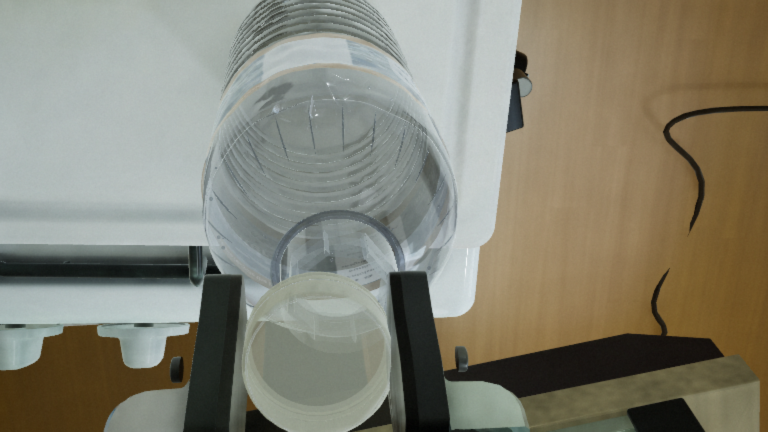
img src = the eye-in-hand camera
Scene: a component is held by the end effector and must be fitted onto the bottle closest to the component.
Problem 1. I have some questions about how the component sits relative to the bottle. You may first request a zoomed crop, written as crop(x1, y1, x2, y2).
crop(190, 180, 430, 420)
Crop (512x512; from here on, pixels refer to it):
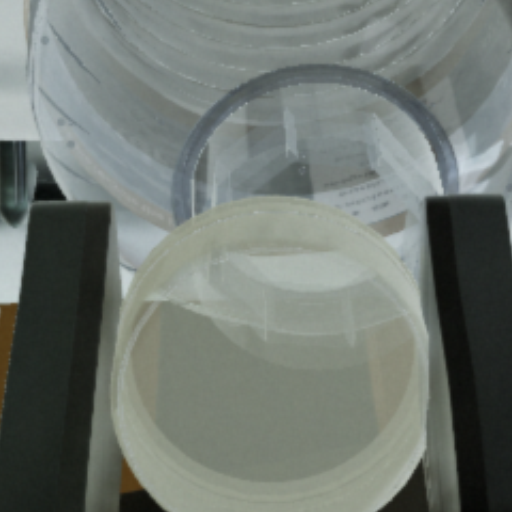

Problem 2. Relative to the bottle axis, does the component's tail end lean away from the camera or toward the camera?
Toward

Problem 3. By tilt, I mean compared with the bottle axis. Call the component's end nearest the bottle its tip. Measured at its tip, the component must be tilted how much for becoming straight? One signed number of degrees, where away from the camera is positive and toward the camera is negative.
-13.5°

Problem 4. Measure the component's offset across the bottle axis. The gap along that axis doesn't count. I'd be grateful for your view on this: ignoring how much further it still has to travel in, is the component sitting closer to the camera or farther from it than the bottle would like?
farther

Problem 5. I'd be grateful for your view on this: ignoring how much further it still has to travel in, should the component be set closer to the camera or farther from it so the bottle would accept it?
closer

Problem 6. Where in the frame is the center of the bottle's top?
[323, 250]

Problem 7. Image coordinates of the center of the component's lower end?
[273, 348]

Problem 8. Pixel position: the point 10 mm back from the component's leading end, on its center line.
[274, 386]

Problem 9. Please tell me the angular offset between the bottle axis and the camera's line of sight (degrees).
28.8 degrees

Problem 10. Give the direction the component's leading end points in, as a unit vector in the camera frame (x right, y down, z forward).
[-0.08, -0.17, 0.98]

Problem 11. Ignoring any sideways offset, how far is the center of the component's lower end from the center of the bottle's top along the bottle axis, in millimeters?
13.2 mm

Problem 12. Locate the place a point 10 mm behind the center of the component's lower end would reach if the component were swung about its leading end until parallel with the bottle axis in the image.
[277, 411]

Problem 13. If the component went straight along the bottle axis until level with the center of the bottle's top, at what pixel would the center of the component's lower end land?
[269, 274]
